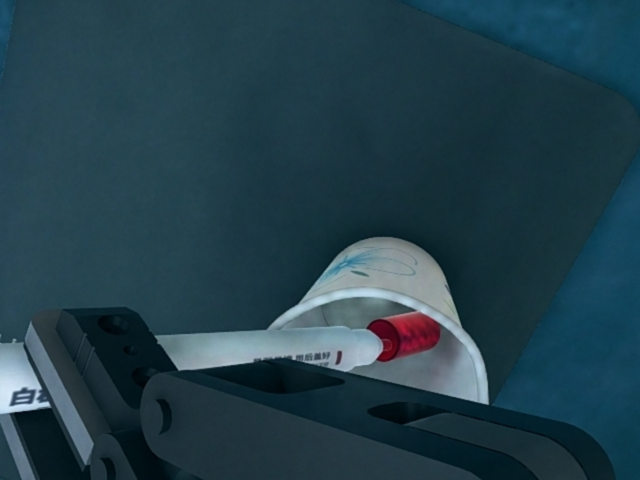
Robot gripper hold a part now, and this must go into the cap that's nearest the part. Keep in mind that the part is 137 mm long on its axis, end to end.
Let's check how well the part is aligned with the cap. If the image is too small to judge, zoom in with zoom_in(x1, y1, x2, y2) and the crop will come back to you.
zoom_in(310, 270, 460, 420)
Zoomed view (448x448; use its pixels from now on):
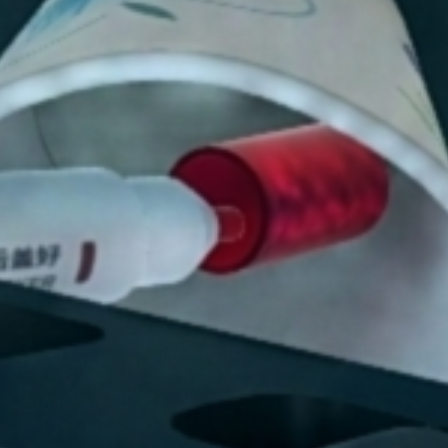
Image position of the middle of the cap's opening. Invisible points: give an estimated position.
[213, 210]
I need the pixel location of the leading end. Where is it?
[236, 223]
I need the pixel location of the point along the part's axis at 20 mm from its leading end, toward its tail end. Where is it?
[123, 232]
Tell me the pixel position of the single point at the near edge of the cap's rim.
[259, 199]
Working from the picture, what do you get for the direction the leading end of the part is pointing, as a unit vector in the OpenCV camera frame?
[0.70, 0.07, 0.71]
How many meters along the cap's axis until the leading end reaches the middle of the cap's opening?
0.0043 m
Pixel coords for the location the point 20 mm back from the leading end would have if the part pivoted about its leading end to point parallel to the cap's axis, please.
[138, 248]
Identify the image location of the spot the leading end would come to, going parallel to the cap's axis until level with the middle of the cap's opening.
[256, 218]
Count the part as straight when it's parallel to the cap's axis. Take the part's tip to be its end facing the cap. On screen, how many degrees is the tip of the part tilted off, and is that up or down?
6°, down
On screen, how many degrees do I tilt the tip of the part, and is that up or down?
6°, up
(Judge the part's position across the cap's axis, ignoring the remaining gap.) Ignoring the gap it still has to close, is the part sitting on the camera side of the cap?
Yes
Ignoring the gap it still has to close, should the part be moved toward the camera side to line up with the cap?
No
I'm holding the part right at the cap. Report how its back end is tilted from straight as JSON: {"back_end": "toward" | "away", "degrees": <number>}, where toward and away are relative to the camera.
{"back_end": "away", "degrees": 4}
